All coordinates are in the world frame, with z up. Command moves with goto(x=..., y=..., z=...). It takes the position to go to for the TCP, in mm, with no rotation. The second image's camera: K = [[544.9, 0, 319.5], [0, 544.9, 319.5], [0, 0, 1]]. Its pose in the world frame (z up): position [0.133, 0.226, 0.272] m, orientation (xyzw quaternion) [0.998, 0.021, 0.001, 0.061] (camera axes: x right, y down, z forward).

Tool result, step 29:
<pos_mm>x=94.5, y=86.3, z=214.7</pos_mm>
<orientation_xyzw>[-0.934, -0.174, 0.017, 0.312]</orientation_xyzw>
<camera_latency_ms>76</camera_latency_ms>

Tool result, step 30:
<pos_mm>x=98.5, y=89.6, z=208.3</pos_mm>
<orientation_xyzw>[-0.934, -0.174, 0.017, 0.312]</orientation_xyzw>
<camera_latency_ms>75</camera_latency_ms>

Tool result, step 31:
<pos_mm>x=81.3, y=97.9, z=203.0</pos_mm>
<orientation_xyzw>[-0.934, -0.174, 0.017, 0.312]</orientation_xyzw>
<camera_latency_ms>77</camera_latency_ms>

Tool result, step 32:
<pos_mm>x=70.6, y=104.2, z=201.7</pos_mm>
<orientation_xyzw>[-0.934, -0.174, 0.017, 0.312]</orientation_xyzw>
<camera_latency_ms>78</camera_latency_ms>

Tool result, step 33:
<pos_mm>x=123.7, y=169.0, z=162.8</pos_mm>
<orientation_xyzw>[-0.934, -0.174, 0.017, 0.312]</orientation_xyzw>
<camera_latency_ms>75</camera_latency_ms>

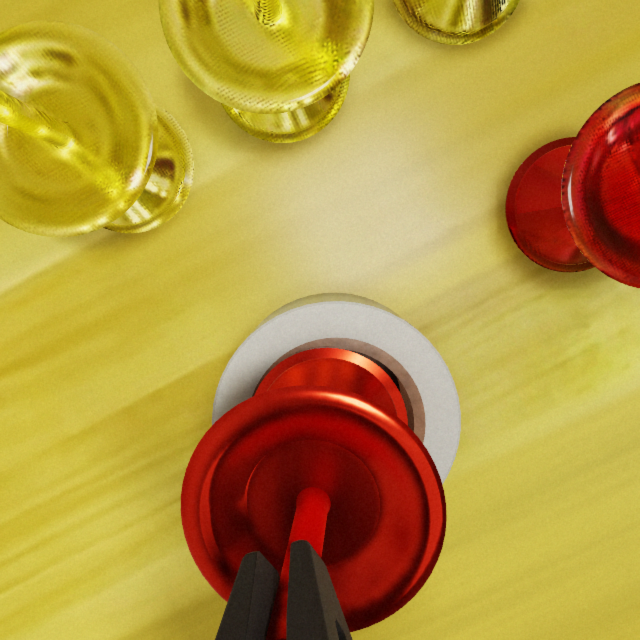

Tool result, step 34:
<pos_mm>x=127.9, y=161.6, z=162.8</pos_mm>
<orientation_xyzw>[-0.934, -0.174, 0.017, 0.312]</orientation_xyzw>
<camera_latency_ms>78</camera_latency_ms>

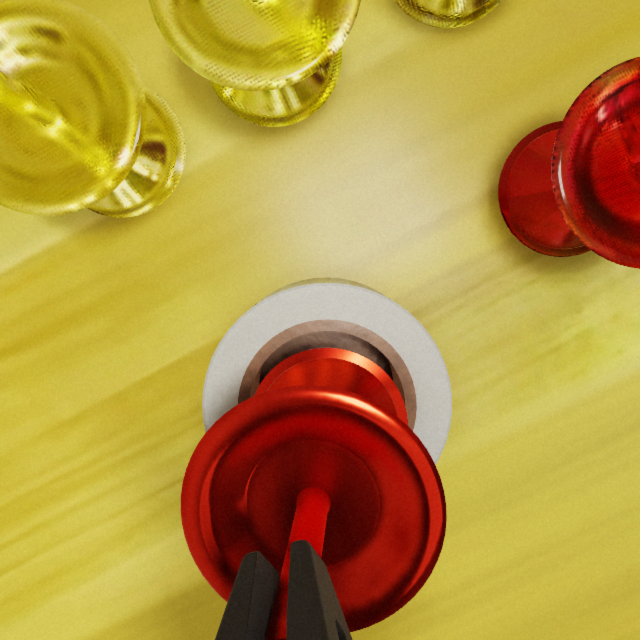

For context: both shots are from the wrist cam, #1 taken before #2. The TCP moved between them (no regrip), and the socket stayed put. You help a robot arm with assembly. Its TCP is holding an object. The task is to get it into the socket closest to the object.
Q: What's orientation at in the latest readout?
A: [-0.934, -0.174, 0.017, 0.312]
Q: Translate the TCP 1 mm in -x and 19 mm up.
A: goto(x=126.9, y=161.6, z=181.8)
